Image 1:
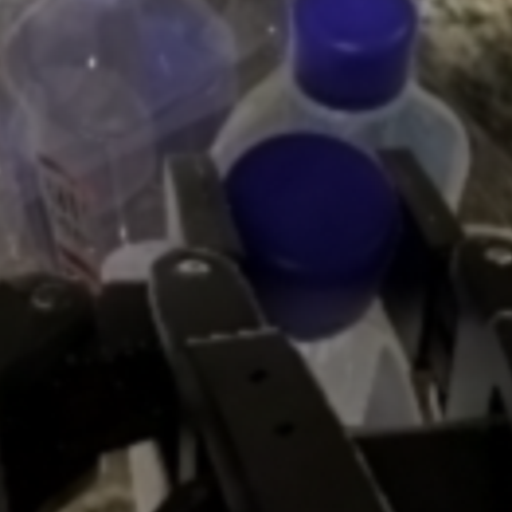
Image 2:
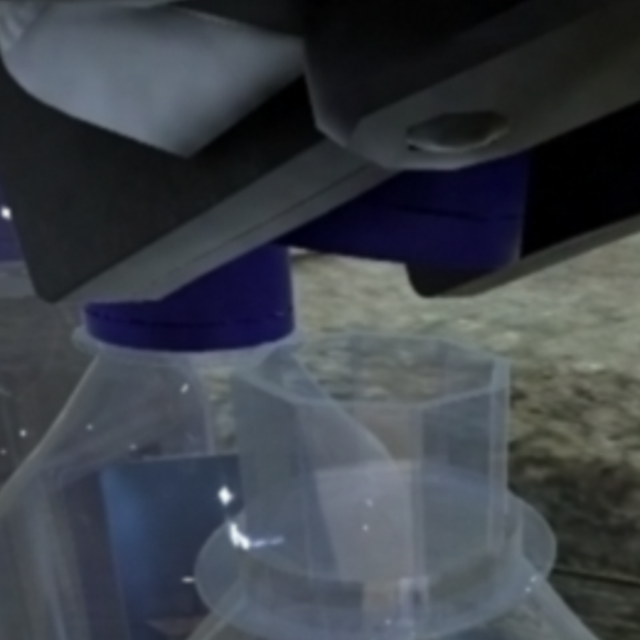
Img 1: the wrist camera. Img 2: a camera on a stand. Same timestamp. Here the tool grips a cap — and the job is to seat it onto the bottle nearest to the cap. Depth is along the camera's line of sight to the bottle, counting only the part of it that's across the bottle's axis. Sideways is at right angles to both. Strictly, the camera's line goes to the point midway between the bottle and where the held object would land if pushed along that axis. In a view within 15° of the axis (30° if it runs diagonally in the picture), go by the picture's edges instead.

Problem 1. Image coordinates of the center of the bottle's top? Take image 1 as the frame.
(288, 325)
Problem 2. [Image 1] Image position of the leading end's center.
(295, 266)
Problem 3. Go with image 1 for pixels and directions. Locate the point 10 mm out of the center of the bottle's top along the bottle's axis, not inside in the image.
(291, 295)
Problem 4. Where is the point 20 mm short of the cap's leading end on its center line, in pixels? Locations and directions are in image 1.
(313, 196)
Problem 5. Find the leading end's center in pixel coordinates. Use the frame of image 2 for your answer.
(352, 233)
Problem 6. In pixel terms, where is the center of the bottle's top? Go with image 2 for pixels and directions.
(383, 364)
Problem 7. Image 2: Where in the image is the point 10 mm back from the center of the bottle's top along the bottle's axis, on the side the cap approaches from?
(379, 253)
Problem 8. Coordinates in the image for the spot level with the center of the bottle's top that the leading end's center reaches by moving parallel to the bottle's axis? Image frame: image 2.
(357, 349)
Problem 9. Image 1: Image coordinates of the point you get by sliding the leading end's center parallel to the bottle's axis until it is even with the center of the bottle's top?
(292, 299)
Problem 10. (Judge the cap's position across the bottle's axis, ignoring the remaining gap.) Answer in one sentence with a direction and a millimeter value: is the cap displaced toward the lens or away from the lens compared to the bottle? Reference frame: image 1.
It is displaced 5.3 mm away from the lens.
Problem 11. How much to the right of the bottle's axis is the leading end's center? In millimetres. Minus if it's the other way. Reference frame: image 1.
0.3
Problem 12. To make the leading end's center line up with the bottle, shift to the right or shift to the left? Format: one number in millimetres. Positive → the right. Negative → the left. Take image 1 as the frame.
-0.3
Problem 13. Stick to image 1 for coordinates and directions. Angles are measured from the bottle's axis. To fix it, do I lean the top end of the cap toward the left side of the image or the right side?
Left side
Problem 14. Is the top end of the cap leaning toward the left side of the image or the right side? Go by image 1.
Right side
